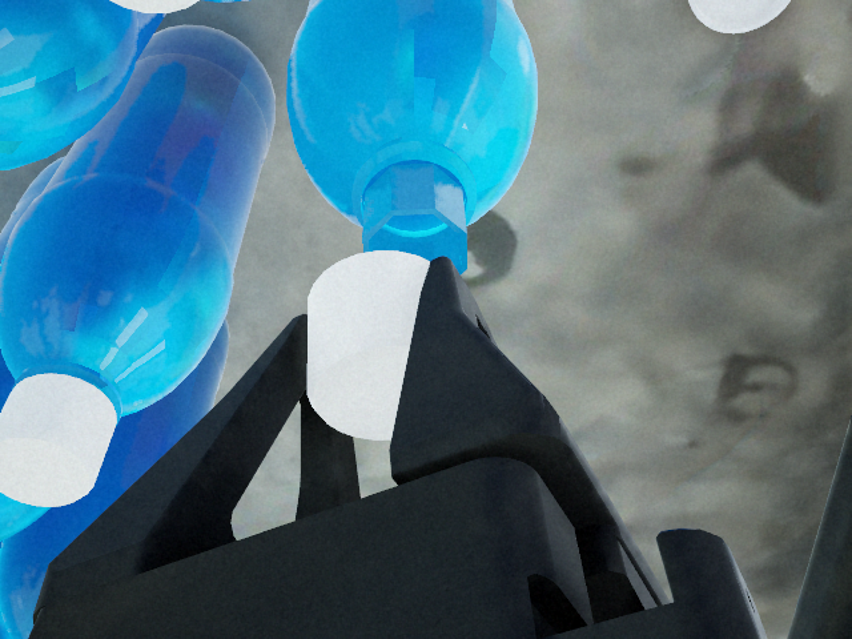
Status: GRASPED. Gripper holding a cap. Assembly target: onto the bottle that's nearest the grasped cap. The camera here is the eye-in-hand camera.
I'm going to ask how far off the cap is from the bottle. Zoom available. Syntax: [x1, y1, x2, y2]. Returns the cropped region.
[170, 120, 530, 480]
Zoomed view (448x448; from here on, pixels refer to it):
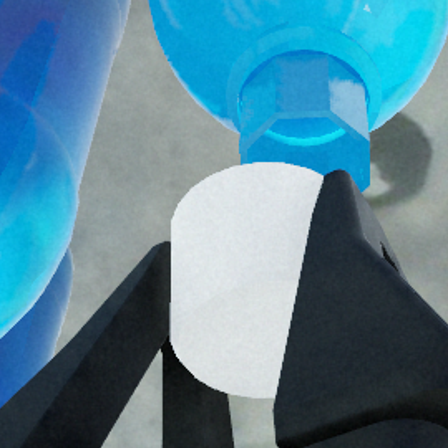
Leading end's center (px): (263, 230)
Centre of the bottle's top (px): (305, 166)
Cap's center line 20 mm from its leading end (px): (270, 322)
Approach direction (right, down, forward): [-0.02, -0.62, 0.78]
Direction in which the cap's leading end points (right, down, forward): [-0.09, -0.72, 0.69]
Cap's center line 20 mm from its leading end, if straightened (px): (261, 310)
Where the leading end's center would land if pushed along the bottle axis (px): (265, 159)
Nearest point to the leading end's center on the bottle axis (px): (306, 238)
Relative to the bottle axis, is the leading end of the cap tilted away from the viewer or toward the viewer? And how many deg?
Toward, 8°
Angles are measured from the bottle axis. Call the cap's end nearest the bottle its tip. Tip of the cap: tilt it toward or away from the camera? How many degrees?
Away, 8°
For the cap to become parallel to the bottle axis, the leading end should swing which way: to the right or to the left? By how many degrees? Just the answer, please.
Right, 4°
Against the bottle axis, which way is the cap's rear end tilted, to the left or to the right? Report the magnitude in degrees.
Right, 4°
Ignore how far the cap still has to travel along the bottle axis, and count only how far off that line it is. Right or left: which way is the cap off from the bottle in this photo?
It's off to the left.
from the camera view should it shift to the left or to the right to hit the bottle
to the right
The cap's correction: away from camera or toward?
Away from the camera.
